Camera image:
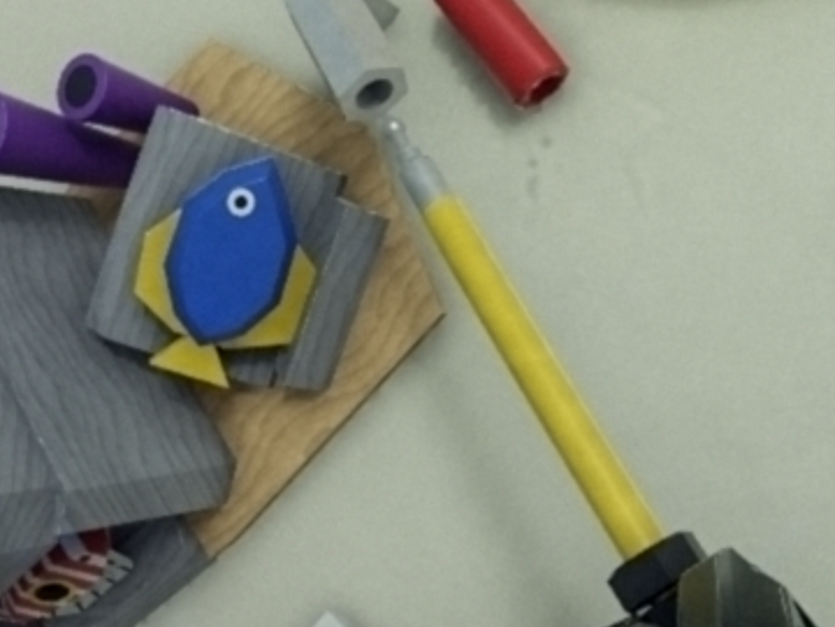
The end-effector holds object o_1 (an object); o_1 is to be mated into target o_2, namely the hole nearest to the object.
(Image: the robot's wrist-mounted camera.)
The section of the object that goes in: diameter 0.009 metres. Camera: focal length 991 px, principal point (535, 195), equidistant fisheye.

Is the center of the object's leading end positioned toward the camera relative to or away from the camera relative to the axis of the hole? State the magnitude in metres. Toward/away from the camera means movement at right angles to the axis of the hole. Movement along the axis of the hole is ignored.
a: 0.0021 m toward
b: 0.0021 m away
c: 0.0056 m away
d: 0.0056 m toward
a
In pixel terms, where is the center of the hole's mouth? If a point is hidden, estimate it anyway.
(374, 94)
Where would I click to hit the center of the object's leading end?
(386, 116)
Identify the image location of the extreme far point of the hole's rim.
(380, 105)
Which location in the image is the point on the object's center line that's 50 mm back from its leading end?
(481, 278)
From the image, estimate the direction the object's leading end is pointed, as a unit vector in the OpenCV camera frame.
[-0.49, -0.74, 0.46]
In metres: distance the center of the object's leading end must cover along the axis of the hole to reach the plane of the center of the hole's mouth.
0.0092 m
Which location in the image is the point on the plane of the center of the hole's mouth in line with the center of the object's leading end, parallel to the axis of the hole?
(371, 90)
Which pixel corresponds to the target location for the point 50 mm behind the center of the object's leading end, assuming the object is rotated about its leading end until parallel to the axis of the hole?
(481, 277)
